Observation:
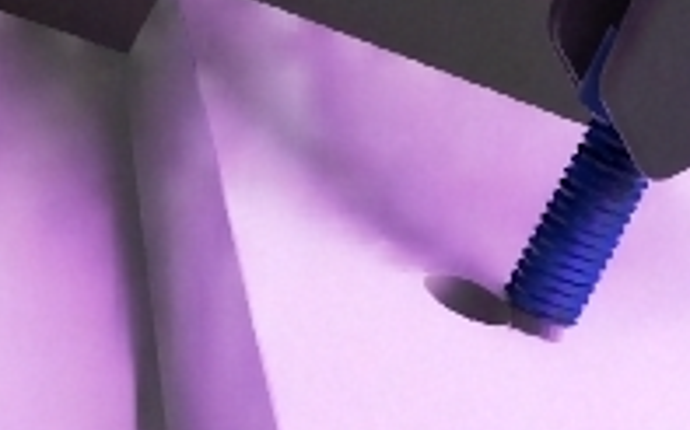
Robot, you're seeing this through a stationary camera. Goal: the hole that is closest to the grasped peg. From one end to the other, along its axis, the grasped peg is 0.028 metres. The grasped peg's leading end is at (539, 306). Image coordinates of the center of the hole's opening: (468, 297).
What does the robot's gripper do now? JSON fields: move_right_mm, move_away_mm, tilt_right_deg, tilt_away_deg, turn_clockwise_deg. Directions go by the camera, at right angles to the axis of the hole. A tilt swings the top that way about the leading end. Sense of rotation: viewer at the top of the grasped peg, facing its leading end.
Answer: {"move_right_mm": -6.3, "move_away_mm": -1.0, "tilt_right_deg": 2, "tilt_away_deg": -2, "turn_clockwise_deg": 0}

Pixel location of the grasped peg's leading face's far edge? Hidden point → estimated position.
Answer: (545, 295)

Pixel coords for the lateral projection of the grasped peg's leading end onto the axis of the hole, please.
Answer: (478, 280)

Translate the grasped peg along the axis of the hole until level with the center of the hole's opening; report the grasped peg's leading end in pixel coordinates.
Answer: (530, 324)
